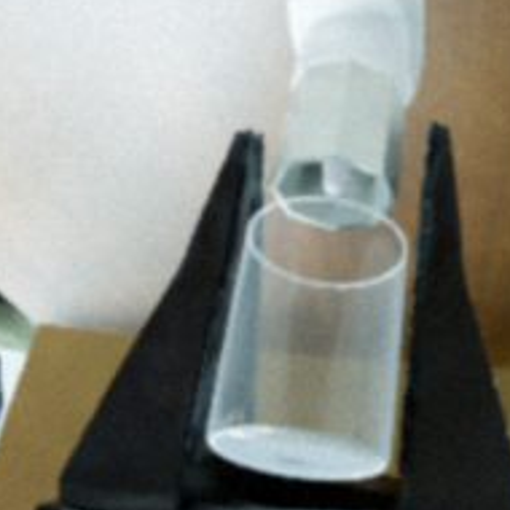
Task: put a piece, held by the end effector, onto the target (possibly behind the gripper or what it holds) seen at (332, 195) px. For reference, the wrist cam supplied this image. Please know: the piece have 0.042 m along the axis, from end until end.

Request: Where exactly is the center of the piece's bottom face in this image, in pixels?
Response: (327, 244)
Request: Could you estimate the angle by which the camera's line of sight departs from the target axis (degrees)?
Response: 55.3°
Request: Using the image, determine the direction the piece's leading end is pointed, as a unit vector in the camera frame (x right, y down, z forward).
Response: [0.12, -0.81, 0.57]
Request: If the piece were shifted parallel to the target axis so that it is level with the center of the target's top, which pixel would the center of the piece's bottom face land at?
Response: (333, 202)
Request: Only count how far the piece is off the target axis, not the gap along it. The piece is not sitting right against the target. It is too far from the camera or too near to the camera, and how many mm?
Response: Too far from the camera, by 2.3 mm.
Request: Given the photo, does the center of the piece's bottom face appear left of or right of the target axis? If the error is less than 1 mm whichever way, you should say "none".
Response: none
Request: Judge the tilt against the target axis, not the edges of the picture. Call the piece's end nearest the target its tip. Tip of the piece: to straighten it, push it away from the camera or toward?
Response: Toward
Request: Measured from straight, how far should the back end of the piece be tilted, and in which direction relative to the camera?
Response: 2.5°, away from the camera
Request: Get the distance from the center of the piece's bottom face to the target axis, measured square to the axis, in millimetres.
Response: 2.3 mm
